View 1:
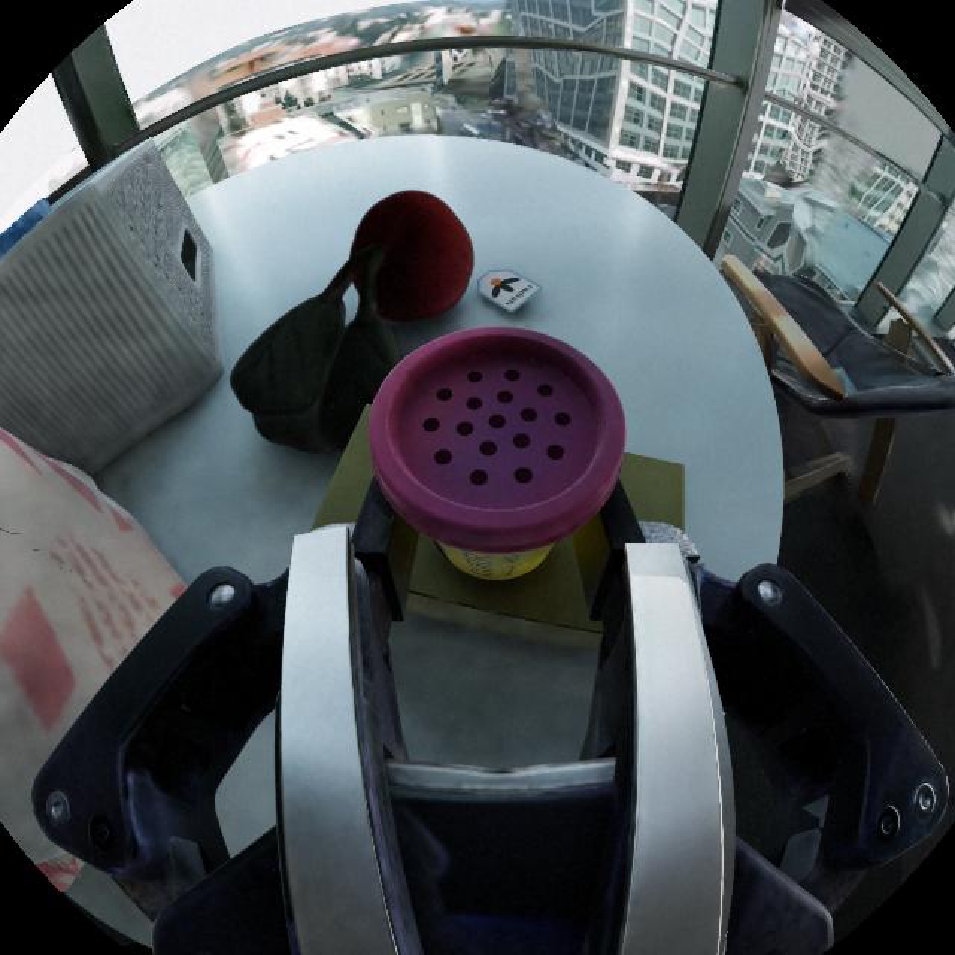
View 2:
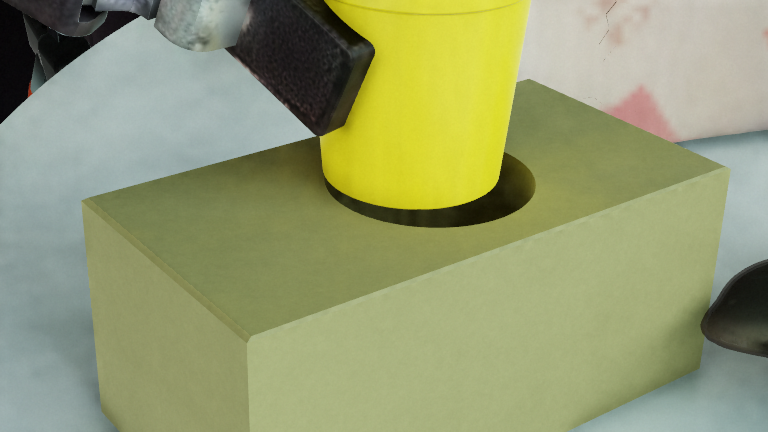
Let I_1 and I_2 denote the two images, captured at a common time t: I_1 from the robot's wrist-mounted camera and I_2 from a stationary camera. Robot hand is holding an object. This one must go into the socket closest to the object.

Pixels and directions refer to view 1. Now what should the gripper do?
Shift the object 4.9 mm away from the viewer. Then slide it straight in.
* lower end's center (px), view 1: [496, 522]
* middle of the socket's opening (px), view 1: [495, 508]
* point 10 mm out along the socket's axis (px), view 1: [495, 494]
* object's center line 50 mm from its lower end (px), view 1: [497, 424]
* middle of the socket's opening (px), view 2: [429, 178]
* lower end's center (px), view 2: [410, 170]
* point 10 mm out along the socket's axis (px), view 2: [431, 134]
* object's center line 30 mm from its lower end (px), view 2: [417, 32]
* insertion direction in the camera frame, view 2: [-0.02, 0.89, 0.46]
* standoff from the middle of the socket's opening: 0.5 mm
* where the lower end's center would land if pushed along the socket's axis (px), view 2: [410, 172]
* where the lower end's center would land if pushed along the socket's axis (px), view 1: [496, 523]
